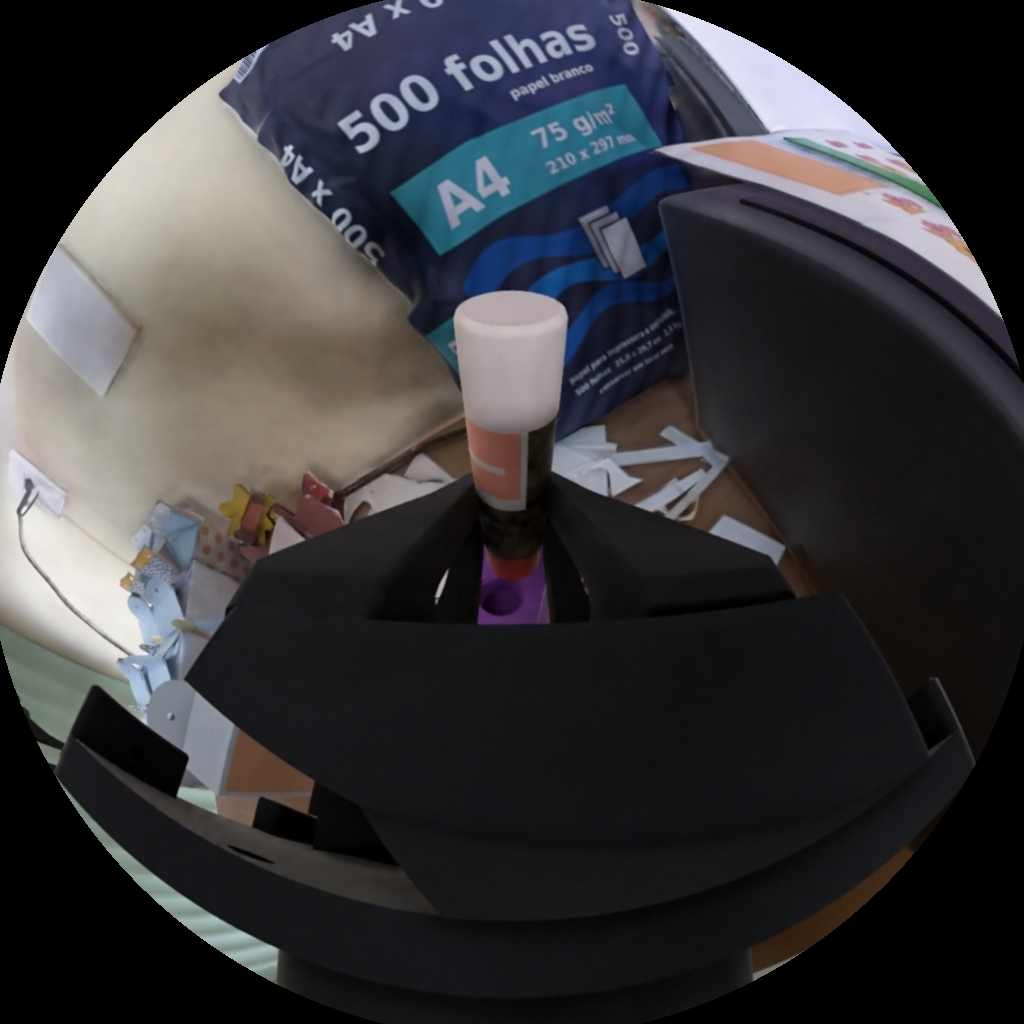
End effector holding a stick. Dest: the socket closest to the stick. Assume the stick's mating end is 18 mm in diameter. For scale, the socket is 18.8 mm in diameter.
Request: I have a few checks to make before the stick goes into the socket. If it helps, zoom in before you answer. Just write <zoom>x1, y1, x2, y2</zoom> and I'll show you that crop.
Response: <zoom>410, 390, 650, 630</zoom>
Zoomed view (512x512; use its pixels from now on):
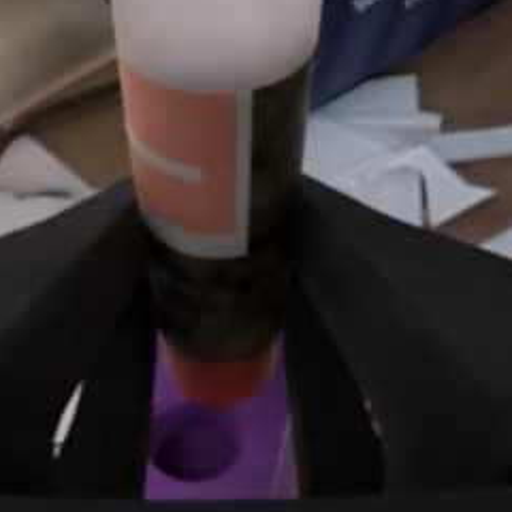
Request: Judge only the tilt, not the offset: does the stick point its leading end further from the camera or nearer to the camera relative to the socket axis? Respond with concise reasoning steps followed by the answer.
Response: If it were straight, the stick would be seen about 25° from end-on
It's seen about 28° from end-on
Its rear end leans 28 - 25 = 3° further from the camera, so its leading end points nearer to the camera
=> nearer
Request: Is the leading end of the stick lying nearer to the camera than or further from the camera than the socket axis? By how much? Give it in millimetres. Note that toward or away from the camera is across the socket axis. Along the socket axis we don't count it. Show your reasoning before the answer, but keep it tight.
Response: Leading end at (220, 359), socket at (192, 433)
Gap along the axis ≈ 28.2 mm
Pushed straight in, it lands at (222, 422)
Its miss has a component of 8.8 px further from the camera
Scale that way ≈ 5.05 px/mm
Offset = 8.8 / 5.05 = 1.7 mm
=> 1.7 mm further
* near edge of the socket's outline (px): (196, 482)
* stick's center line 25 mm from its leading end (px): (219, 265)
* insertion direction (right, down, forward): [0.02, 0.53, 0.85]
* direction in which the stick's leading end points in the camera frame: [0.01, 0.58, 0.81]
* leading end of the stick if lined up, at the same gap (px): (184, 373)
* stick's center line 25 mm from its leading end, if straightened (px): (217, 276)
